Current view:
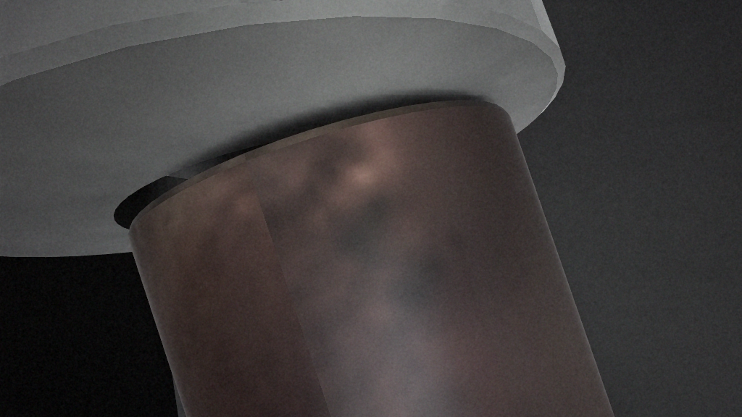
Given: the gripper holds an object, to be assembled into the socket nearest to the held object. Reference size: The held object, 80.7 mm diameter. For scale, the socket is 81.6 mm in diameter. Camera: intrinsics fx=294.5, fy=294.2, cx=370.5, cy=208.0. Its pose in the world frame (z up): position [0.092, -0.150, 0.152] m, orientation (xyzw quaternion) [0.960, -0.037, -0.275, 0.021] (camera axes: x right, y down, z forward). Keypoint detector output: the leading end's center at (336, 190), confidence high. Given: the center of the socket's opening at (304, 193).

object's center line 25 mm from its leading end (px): (369, 289)
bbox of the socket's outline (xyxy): [115, 126, 447, 233]
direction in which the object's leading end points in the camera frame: [-0.33, -0.94, 0.10]
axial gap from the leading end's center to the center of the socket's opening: 4 mm
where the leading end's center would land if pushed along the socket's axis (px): (332, 176)
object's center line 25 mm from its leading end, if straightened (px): (364, 291)
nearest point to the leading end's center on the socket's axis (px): (307, 206)
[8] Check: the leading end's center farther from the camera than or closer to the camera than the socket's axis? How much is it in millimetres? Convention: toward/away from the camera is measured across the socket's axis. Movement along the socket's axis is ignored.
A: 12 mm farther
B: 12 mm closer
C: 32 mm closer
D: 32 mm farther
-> B
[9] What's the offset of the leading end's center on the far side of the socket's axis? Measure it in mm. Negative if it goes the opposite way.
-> -12
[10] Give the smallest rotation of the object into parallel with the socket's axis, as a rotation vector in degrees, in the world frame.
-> [-2, 0, -3]
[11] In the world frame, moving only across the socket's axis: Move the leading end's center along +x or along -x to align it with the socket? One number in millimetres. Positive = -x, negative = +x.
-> 14
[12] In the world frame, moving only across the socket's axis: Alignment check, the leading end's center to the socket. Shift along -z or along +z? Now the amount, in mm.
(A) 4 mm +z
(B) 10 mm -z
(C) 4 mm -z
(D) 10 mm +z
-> C
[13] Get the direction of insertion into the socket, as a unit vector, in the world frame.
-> [-0.23, 0.97, 0.00]
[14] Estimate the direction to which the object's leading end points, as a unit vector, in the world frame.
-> [-0.27, 0.96, 0.03]
